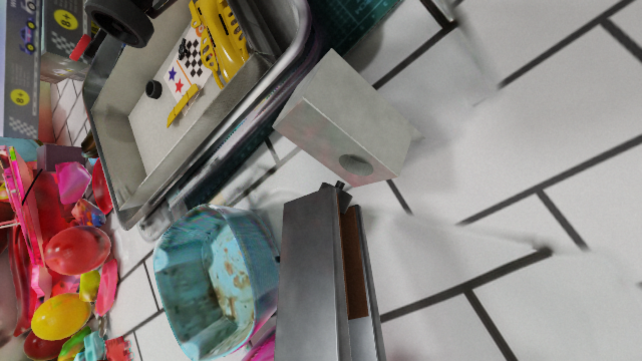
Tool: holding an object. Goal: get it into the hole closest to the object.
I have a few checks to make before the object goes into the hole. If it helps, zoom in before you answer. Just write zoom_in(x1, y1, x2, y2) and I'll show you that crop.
zoom_in(270, 120, 380, 230)
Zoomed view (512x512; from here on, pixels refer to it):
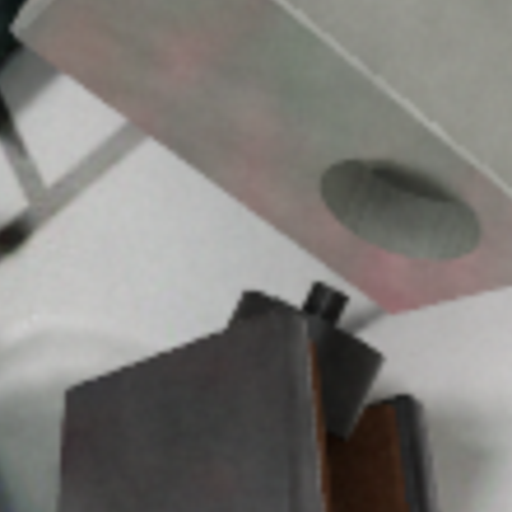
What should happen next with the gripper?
Tilt the object's back end 3° to the right and 17° nearer to the camera, pivoting on its leading end. Move the object 3.3 mm to the right and 2.2 mm nearer to the camera. Then guide it straight in.
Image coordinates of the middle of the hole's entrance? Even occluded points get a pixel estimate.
(399, 211)
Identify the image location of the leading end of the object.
(331, 290)
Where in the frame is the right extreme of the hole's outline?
(479, 244)
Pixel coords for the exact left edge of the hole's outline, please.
(320, 179)
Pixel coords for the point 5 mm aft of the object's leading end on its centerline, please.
(310, 334)
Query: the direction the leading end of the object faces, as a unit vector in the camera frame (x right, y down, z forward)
[0.45, -0.89, 0.12]
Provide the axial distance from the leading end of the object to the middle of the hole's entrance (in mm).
10.1 mm
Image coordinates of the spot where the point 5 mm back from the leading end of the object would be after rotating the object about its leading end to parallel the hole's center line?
(313, 331)
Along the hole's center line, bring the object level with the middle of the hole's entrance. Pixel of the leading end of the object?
(365, 209)
